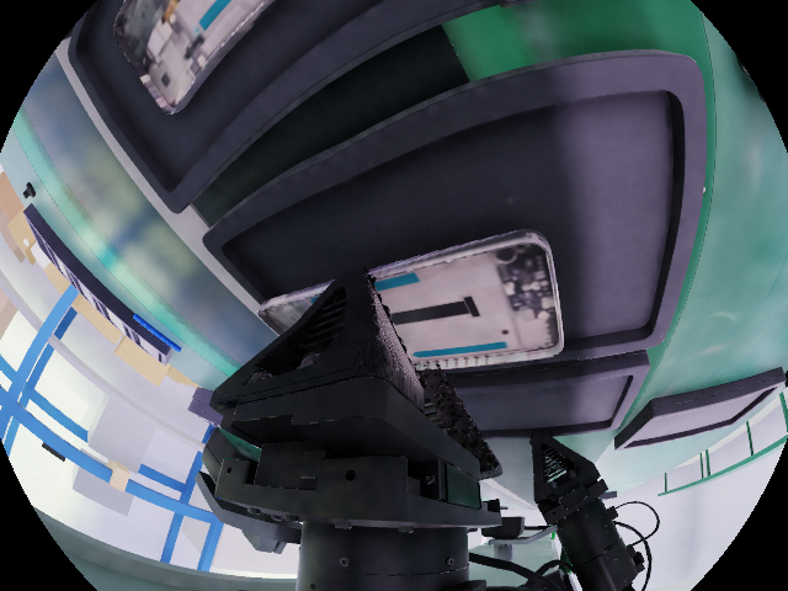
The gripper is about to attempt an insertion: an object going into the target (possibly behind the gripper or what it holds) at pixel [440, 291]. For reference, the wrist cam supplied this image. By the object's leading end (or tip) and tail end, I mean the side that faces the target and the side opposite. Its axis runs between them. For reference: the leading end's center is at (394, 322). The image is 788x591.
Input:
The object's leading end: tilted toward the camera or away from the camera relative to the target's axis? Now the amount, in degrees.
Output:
away, 1°

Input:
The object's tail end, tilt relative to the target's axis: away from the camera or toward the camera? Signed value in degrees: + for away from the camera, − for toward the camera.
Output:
-1

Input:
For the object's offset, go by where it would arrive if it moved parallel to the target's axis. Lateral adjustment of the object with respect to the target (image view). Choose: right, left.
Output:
Right

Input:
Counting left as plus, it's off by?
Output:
19 mm

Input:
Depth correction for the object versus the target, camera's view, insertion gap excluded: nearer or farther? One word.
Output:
nearer

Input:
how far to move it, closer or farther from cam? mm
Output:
closer, 24 mm

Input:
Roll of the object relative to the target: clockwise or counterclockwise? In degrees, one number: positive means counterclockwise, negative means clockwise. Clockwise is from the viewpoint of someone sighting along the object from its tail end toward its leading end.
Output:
+2

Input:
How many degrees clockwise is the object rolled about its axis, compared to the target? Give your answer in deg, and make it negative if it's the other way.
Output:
-2

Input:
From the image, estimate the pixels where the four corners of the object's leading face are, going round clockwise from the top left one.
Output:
(258, 302), (543, 222), (563, 343), (328, 365)

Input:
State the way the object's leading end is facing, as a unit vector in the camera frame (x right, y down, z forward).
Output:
[0.23, -0.73, 0.65]

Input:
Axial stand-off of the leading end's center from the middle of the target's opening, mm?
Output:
7 mm

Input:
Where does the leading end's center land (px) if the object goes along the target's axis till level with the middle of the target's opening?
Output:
(397, 312)

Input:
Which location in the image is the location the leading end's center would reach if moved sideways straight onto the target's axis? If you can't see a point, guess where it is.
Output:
(438, 302)
